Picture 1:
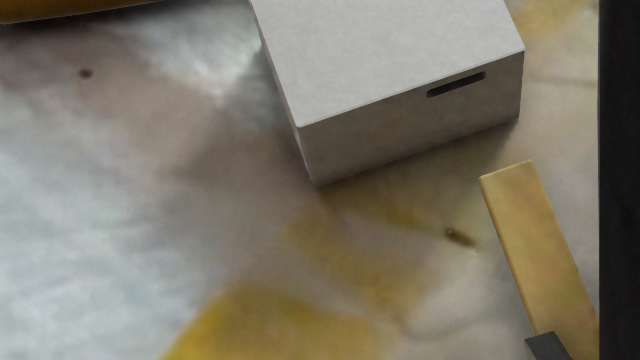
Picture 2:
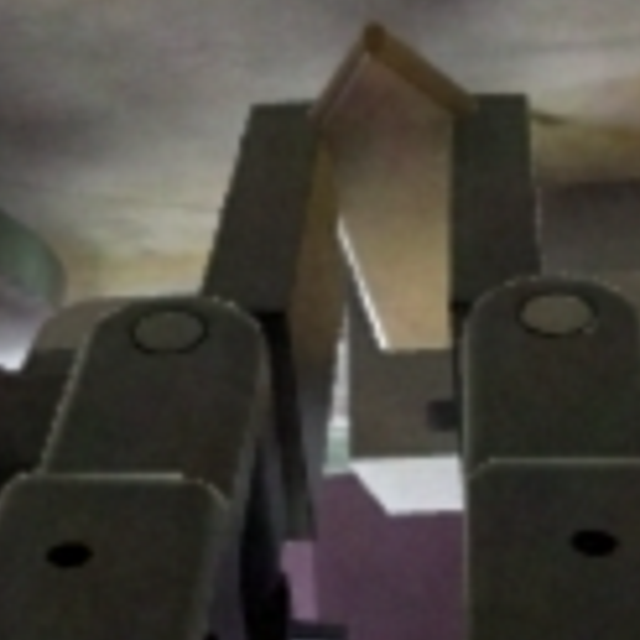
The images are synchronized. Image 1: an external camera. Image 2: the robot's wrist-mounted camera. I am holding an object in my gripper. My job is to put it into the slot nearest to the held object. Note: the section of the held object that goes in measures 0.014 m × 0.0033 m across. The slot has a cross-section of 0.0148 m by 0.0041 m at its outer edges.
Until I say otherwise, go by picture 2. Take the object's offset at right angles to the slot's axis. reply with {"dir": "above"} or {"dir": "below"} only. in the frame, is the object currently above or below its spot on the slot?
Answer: {"dir": "above"}

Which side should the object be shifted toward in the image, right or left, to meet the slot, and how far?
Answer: Right, 4 mm

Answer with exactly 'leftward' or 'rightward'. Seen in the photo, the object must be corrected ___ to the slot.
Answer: rightward

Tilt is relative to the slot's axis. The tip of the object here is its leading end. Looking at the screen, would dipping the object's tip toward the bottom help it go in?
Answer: No

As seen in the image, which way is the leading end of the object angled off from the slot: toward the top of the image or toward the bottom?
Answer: bottom

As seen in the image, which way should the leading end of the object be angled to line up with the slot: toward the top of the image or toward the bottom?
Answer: top
